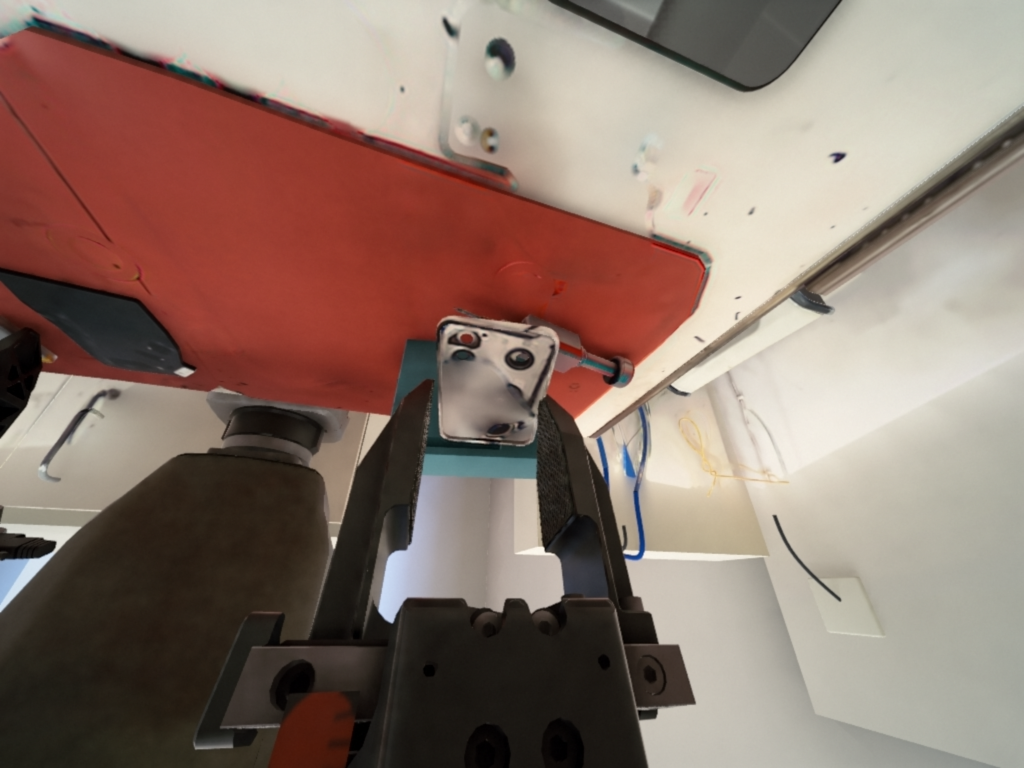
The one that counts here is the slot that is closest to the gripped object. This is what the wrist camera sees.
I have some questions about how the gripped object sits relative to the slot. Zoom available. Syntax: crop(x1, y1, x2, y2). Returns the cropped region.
crop(350, 240, 630, 520)
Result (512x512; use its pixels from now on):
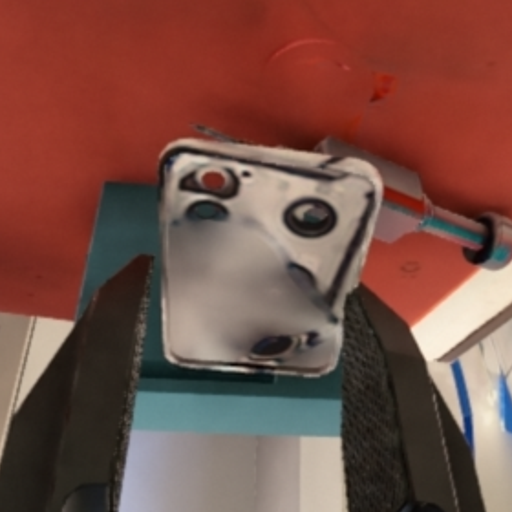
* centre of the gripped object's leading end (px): [249, 367]
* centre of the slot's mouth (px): [196, 371]
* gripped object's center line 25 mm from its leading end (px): [258, 299]
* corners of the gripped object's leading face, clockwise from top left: [174, 357], [324, 368], [324, 378], [173, 367]
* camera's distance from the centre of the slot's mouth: 16.8 cm
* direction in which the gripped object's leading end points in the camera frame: [-0.13, 0.69, 0.71]
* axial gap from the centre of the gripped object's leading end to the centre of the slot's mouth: 14.3 mm
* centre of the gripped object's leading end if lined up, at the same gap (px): [194, 349]
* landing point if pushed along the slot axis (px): [247, 388]
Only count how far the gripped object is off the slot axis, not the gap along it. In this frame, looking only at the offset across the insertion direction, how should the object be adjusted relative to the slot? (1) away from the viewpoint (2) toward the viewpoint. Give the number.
1
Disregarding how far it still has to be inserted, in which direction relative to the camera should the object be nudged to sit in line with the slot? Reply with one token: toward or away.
away
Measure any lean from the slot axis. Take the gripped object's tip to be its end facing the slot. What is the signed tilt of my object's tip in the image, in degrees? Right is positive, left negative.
-2.3°
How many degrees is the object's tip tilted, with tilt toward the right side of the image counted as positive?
-2.3°
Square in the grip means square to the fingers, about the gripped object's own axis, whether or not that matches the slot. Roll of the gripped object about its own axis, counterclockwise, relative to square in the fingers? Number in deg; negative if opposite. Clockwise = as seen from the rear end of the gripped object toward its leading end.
-2.6
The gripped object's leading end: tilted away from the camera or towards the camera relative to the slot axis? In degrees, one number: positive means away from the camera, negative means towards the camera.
-13.0
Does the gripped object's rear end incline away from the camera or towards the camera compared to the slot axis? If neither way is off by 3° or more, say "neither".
away
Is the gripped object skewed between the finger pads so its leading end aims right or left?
right
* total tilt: 13.2°
